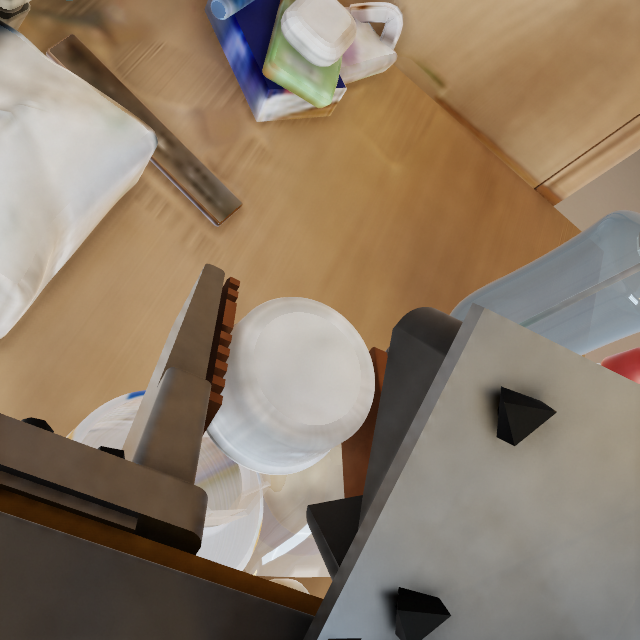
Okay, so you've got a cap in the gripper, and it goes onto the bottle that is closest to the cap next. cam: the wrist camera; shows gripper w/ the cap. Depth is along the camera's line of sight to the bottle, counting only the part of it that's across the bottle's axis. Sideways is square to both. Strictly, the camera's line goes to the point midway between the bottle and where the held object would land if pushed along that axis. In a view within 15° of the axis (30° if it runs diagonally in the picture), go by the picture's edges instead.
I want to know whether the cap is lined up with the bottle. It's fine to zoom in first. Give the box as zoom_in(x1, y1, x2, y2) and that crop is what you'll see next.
zoom_in(0, 230, 380, 610)
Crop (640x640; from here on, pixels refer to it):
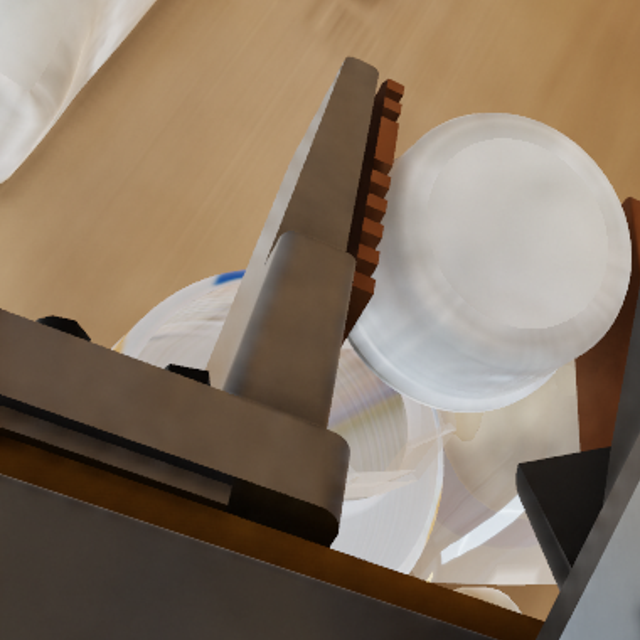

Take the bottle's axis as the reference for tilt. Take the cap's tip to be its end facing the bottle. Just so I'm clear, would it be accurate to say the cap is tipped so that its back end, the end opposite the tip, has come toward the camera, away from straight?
Yes

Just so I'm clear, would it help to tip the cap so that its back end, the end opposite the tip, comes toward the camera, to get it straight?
No

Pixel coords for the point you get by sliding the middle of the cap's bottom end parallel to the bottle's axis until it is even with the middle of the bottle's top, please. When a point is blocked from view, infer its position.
(326, 359)

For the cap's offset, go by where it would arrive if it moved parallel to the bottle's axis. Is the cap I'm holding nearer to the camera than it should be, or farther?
It's nearer than it should be.

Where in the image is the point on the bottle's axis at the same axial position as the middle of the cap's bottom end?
(516, 325)

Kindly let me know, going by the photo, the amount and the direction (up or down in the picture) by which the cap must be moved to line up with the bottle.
Down, 8 mm

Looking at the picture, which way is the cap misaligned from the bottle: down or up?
Up

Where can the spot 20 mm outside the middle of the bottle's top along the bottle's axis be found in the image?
(448, 360)

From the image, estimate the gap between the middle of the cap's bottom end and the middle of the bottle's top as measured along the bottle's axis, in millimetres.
37 mm

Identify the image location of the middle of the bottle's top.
(379, 396)

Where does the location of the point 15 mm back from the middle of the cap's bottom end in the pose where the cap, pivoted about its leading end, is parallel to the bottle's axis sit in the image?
(524, 237)

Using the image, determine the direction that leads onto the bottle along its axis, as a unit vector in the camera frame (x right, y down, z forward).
[-0.53, 0.37, 0.76]

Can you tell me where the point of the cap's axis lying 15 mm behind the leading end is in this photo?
(512, 237)
